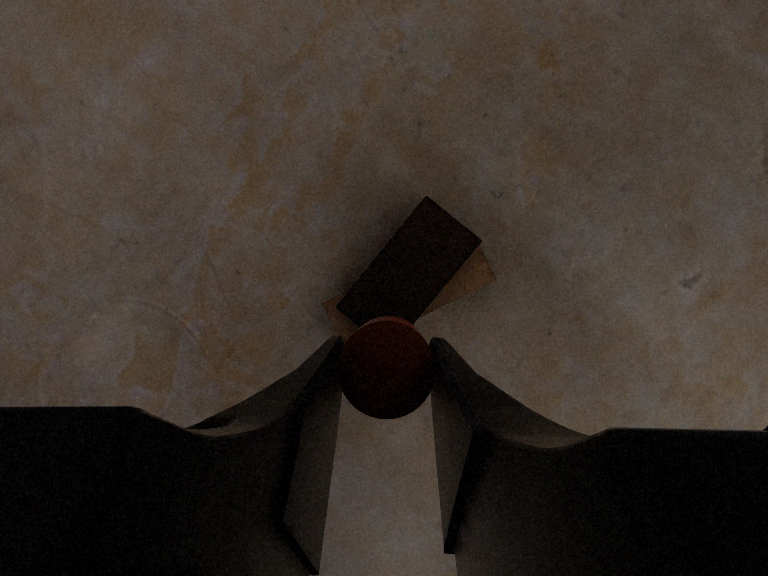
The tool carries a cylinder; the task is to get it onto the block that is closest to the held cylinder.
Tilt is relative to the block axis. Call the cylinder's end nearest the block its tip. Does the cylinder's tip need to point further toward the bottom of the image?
No
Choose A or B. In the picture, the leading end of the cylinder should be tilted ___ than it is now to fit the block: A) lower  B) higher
B
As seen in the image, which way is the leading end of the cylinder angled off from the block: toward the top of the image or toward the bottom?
bottom
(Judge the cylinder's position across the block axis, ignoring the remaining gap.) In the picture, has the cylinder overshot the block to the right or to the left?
It has overshot to the left.
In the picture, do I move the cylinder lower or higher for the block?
Move it higher in the picture.
